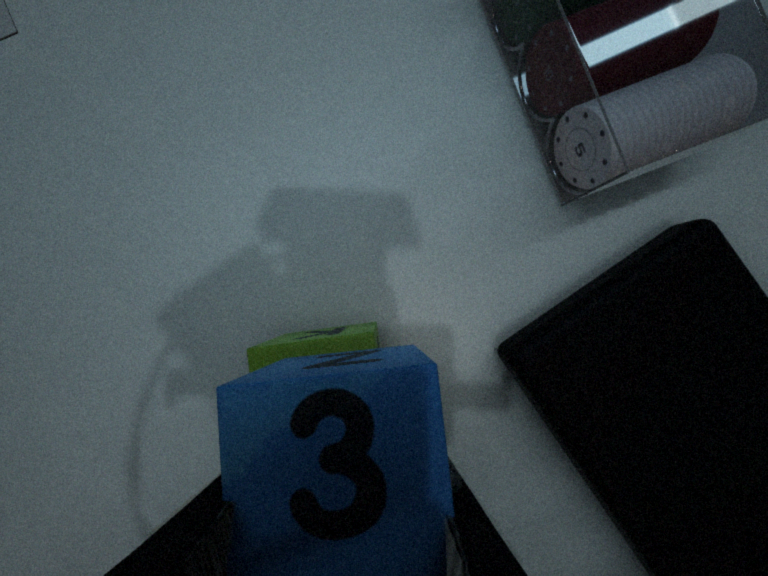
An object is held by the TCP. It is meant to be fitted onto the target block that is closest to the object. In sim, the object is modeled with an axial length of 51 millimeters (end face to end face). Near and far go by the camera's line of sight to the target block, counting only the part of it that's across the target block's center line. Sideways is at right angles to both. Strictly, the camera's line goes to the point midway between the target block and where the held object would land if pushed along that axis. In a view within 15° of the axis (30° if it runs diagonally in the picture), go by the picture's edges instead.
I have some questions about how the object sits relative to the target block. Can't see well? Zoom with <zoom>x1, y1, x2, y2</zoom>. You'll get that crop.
<zoom>170, 166, 580, 576</zoom>
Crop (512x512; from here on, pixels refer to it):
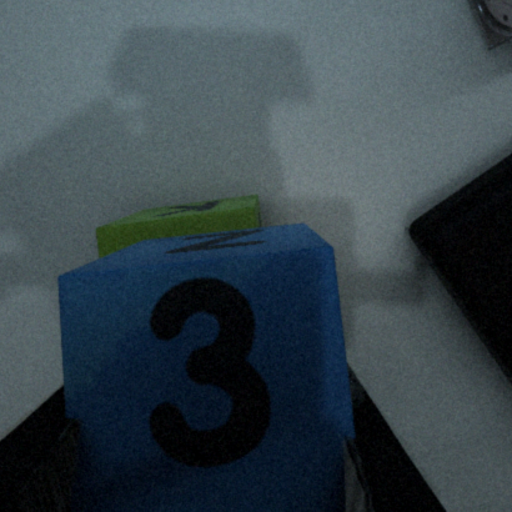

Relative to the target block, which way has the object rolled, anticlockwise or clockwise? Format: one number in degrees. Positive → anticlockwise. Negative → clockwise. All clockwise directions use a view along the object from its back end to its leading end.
-2

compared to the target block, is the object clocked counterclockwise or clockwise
clockwise

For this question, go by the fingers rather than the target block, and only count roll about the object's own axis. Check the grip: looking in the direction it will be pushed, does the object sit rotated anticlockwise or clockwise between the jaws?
It sits rotated anticlockwise between the jaws.

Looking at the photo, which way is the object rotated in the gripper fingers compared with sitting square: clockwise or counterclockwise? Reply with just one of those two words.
counterclockwise

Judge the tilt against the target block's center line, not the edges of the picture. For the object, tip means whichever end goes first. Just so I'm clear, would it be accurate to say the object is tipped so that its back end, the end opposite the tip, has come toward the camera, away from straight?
Yes

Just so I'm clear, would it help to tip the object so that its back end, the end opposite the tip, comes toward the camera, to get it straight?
No
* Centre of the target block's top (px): (184, 296)
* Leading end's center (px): (232, 315)
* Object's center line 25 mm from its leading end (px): (223, 349)
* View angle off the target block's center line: 21°
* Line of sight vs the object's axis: 17°
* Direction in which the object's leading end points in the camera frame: [-0.01, 0.09, 1.00]
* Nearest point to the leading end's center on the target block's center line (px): (180, 303)
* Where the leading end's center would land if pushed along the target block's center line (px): (233, 308)
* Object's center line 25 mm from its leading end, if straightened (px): (222, 356)
